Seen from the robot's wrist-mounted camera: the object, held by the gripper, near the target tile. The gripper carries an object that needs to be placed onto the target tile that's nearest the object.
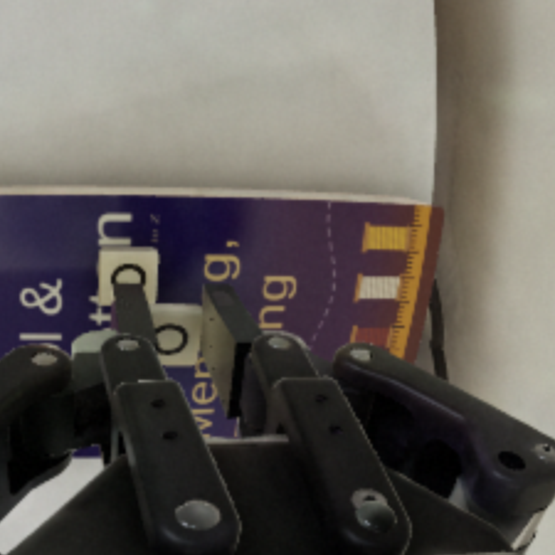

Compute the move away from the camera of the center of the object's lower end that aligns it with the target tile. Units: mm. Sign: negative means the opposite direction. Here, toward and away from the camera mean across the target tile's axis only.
-11.4

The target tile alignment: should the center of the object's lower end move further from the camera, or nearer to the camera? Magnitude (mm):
11.4 mm nearer

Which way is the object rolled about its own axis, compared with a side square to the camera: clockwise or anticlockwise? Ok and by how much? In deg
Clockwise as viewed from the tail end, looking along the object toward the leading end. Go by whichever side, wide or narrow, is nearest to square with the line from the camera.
18° clockwise

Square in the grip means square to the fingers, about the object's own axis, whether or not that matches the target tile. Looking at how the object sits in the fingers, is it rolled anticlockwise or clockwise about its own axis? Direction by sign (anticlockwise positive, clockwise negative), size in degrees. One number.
-1

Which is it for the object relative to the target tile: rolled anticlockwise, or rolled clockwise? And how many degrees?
1° clockwise

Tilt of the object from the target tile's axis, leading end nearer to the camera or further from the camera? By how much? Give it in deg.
Unclear from this view: somewhere between 10° nearer and 18° further. A closer look or another angle would help.

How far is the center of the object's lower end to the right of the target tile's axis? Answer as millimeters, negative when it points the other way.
6.4

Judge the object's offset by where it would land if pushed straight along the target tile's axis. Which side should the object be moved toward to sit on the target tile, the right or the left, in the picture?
left
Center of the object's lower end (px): (167, 332)
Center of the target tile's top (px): (128, 279)
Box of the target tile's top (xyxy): [98, 250, 159, 306]
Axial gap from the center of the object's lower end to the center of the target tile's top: 22.7 mm
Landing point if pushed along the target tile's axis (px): (156, 303)
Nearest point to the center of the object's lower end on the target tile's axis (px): (136, 305)
